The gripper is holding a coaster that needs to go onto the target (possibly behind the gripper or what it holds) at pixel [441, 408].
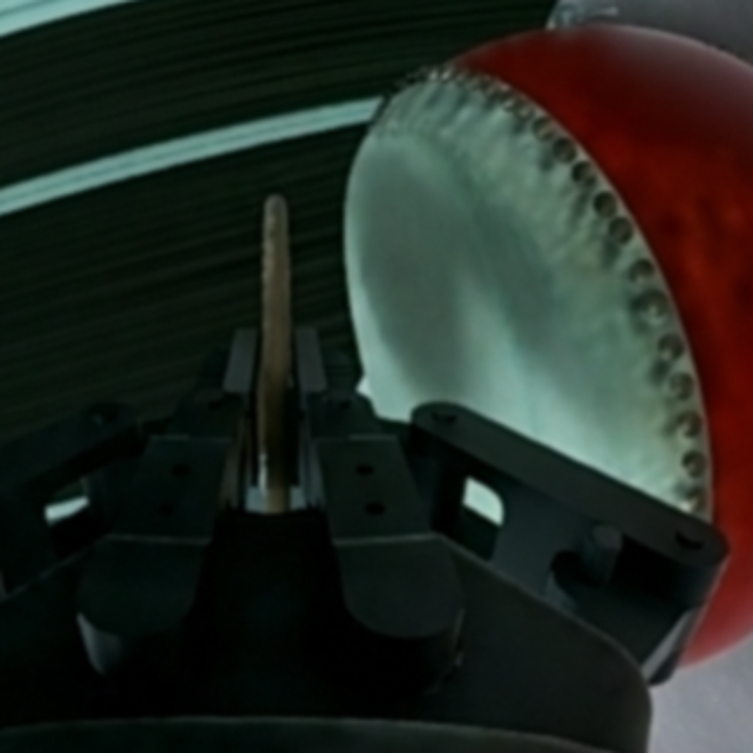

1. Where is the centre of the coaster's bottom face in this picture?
(285, 450)

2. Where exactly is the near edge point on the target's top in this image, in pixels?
(584, 359)

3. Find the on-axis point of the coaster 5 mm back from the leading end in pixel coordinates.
(269, 450)

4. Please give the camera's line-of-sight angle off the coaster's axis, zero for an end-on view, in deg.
89°

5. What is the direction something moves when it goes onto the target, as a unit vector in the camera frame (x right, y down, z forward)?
[0.95, -0.27, 0.14]

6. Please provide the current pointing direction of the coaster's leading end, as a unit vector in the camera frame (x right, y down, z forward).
[1.00, -0.01, 0.02]

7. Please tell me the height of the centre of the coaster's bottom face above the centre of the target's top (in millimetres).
54 mm

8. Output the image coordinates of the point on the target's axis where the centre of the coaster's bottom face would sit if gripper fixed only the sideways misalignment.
(286, 457)

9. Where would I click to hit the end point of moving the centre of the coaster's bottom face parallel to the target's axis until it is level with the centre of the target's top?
(442, 400)

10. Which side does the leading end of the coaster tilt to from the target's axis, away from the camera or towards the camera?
towards

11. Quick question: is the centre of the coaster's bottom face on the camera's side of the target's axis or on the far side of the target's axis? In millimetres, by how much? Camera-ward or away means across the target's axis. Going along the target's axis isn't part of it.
Unclear from this view: probably between 6 mm to the camera's side and 4 mm to the far side. A closer look or another angle would help.

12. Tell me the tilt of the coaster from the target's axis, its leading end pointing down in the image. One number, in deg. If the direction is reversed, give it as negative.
16
